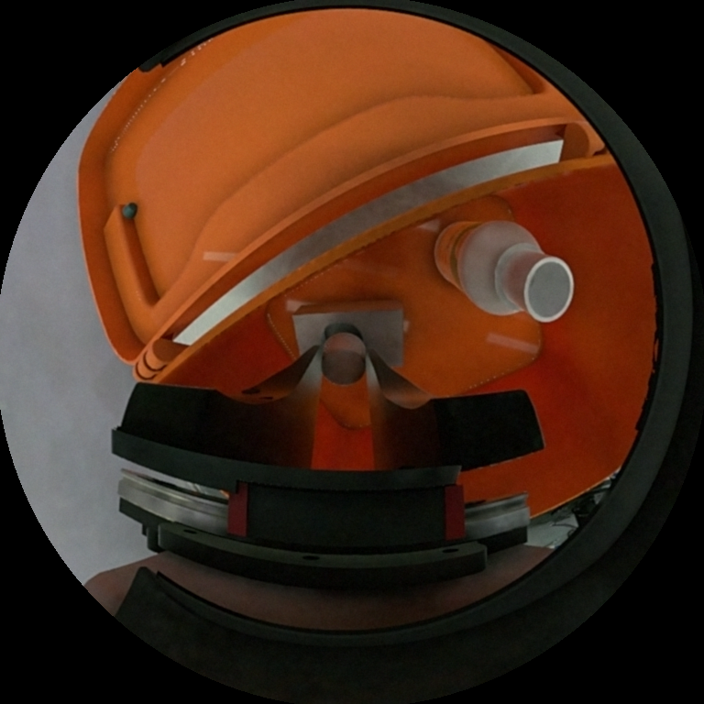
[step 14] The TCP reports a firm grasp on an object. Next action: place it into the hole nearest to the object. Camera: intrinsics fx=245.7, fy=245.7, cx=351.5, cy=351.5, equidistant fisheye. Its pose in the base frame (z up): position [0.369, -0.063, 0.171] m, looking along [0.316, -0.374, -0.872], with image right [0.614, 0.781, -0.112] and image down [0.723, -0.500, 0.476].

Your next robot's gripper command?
Tilt the object's tail end 6° to the left, pivoting on its leading end. Move the object 3.7 mm to the left and 4.1 mm nearer to the camera. Then guide it straight in.
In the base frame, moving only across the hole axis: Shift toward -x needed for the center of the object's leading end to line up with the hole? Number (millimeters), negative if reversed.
5.4
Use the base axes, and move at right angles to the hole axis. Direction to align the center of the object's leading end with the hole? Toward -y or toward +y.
+y
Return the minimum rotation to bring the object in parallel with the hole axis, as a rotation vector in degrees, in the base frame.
[4, -4, 0]
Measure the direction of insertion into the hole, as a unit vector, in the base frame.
[0.00, 0.00, -1.00]
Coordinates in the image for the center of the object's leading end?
(344, 351)
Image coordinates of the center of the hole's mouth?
(341, 341)
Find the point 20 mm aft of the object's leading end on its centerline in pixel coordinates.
(343, 368)
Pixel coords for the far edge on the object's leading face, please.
(338, 368)
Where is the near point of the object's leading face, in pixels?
(350, 333)
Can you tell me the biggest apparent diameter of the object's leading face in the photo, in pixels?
42 px
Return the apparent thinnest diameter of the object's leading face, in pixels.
36 px
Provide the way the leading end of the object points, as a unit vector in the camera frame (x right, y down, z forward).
[0.01, -0.49, 0.87]
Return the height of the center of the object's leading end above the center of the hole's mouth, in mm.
5.1 mm
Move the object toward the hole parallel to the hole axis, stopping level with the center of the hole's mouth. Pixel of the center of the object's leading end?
(345, 348)
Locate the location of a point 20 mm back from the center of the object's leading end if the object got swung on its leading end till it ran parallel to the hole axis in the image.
(339, 367)
